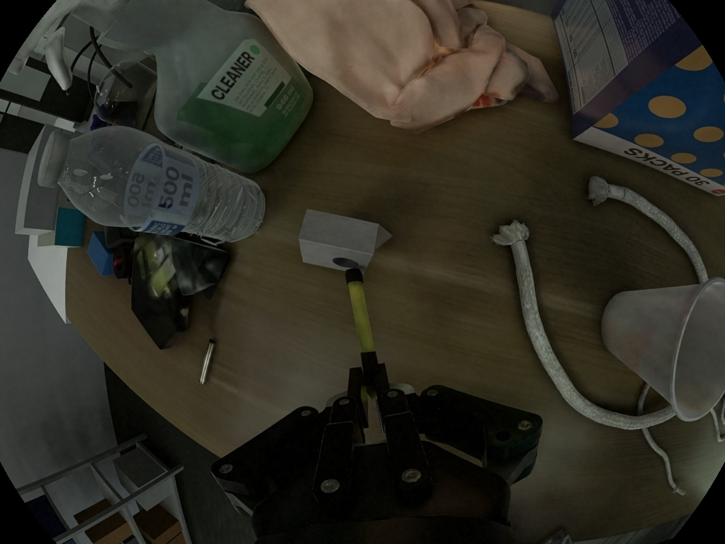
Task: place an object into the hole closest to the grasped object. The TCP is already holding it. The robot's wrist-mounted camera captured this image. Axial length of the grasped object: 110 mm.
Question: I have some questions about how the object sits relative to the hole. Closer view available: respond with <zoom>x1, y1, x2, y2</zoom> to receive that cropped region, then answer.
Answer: <zoom>290, 230, 410, 350</zoom>
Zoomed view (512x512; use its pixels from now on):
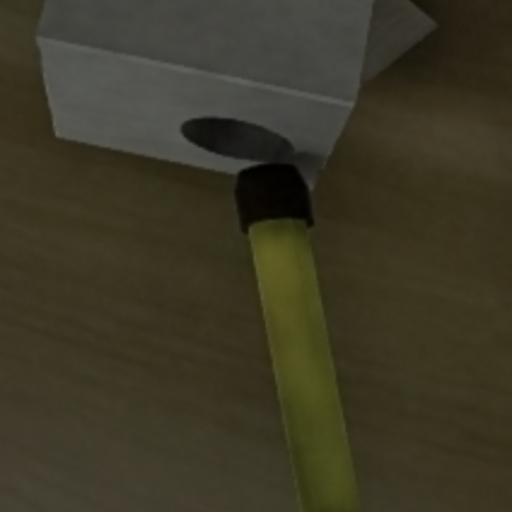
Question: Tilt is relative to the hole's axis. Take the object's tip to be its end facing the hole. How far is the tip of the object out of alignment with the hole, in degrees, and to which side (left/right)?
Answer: 15.5 degrees, left
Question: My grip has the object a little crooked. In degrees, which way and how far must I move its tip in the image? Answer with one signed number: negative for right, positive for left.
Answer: -15.5°
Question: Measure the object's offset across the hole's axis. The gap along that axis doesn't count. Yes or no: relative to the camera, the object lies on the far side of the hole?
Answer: Yes
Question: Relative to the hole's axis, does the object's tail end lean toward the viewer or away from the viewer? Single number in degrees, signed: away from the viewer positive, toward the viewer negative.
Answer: 0.5
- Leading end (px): (268,172)
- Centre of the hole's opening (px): (236,140)
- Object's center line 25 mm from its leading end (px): (283,333)
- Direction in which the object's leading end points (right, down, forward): [-0.10, -0.96, 0.27]
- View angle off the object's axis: 74.1°
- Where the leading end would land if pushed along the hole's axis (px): (272,152)
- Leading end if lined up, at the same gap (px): (232,160)
